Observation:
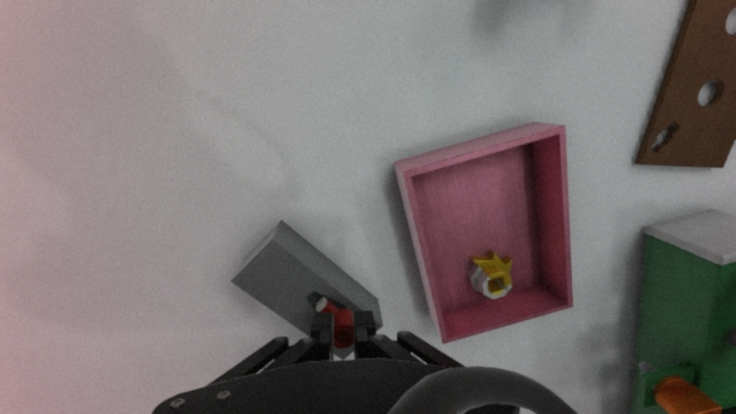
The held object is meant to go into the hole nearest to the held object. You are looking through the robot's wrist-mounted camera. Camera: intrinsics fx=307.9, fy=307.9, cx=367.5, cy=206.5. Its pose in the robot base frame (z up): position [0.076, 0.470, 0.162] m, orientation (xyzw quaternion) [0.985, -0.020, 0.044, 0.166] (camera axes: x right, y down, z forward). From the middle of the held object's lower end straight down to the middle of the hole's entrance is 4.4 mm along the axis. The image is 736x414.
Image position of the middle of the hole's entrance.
[326, 307]

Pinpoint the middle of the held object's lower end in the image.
[336, 313]

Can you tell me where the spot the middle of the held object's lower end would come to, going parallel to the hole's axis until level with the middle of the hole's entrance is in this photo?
[336, 307]

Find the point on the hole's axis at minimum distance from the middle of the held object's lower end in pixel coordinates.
[326, 313]

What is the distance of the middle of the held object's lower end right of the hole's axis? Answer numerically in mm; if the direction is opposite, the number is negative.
5

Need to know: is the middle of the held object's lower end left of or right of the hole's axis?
Right

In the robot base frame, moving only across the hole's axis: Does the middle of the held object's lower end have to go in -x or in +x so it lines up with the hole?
-x

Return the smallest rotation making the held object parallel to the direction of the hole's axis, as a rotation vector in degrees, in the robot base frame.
[8, 0, 0]

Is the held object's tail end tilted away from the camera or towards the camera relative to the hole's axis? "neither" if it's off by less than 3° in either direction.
Towards

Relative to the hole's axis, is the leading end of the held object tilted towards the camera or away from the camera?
Away

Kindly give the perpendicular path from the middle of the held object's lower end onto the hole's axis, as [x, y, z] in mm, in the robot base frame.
[-4.8, 0.8, 0.0]

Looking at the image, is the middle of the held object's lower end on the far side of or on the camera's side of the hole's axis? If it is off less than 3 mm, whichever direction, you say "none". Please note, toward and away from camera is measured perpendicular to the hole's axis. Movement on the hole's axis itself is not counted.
none

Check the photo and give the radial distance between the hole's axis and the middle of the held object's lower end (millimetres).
5
